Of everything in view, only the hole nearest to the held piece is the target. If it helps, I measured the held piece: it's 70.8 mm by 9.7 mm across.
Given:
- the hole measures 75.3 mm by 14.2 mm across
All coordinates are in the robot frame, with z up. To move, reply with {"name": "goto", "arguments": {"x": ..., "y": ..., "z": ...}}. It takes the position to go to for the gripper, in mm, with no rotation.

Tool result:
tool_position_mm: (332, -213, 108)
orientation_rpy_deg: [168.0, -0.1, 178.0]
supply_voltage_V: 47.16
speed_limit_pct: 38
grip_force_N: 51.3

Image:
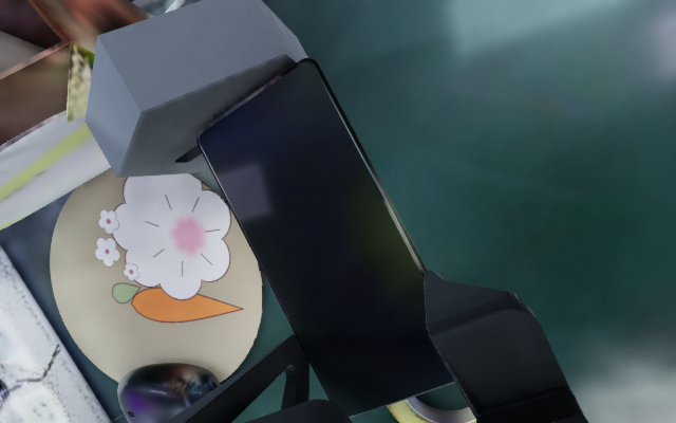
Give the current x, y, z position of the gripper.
(332, -213, 108)
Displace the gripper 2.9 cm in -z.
{"name": "goto", "arguments": {"x": 332, "y": -213, "z": 79}}
